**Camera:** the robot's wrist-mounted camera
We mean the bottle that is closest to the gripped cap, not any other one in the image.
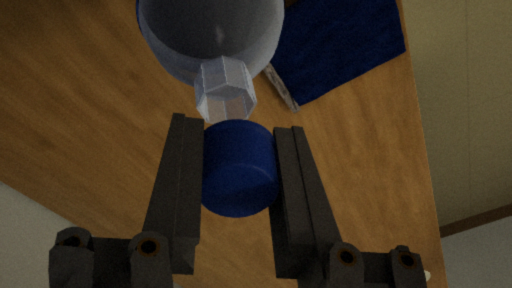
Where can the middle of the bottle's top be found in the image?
[227, 105]
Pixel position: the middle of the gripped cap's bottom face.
[235, 151]
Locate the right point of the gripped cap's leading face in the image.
[277, 147]
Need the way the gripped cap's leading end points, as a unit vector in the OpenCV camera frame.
[-0.07, -0.67, 0.74]
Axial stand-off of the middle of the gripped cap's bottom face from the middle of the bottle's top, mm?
30 mm
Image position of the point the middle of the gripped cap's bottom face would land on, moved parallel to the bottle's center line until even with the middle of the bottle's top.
[227, 102]
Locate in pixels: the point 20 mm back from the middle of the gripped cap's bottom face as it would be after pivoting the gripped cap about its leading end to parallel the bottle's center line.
[242, 192]
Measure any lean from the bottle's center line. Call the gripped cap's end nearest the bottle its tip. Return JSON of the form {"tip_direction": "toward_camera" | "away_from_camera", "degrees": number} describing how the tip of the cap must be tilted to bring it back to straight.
{"tip_direction": "toward_camera", "degrees": 7}
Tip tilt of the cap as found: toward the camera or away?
As found, the tip is tilted 7° away from the camera.
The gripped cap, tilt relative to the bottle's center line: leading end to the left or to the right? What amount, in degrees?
right, 4°
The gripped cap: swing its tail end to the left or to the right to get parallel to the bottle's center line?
right
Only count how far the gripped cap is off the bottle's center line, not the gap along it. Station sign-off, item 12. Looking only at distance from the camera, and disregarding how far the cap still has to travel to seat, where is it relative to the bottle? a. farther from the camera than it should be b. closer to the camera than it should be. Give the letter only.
b
